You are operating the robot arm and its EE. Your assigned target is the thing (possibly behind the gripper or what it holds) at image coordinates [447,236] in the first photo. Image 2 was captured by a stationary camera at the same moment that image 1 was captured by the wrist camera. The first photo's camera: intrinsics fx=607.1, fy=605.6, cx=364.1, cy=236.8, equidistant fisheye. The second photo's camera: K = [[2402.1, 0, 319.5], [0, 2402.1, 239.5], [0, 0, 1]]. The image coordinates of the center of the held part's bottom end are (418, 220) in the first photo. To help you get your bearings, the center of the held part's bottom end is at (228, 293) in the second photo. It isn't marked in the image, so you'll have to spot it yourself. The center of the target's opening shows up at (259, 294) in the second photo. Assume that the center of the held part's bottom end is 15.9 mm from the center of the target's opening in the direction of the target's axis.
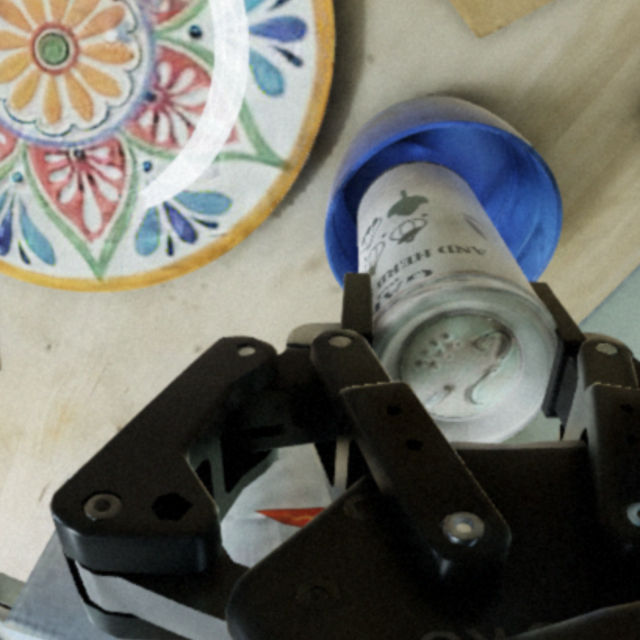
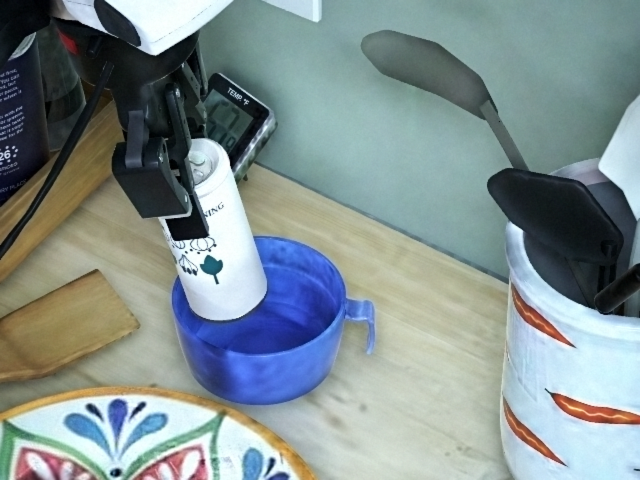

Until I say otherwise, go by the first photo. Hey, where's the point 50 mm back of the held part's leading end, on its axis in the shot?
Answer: (433, 273)

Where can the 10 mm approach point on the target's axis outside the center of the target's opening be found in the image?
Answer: (451, 248)

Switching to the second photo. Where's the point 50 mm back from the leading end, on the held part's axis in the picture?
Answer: (209, 237)

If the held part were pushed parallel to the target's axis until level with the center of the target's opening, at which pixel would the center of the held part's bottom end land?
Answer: (229, 312)

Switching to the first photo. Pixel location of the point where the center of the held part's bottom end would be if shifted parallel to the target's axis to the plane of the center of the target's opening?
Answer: (413, 201)

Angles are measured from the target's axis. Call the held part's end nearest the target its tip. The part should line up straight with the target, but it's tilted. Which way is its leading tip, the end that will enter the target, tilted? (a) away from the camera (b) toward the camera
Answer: a

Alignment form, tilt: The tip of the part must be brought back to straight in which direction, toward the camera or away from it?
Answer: The tip must be brought back 11° toward the camera.

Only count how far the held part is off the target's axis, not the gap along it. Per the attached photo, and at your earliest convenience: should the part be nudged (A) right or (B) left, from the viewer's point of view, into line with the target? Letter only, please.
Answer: A

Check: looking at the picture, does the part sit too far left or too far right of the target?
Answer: Too far left

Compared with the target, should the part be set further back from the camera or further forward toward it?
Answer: Further back

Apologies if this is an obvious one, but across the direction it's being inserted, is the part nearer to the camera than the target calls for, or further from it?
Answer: nearer
